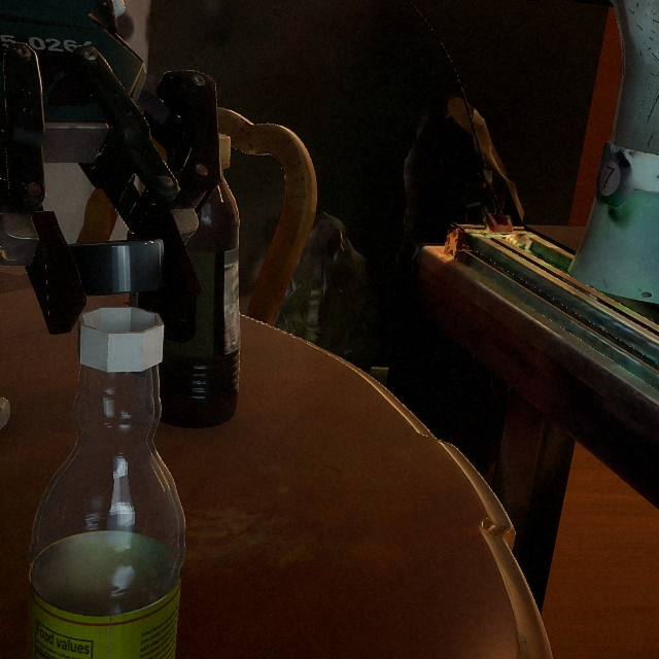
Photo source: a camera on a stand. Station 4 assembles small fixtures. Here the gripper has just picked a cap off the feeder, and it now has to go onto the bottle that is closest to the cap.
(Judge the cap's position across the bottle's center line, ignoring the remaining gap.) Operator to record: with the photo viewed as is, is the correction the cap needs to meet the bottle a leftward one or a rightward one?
Rightward

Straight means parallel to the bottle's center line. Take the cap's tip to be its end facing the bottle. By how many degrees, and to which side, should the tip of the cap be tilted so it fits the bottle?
7° to the left

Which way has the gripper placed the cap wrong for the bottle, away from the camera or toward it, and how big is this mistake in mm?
Away from the camera, 7.8 mm.

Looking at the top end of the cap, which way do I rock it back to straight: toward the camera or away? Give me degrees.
Toward the camera, 13°
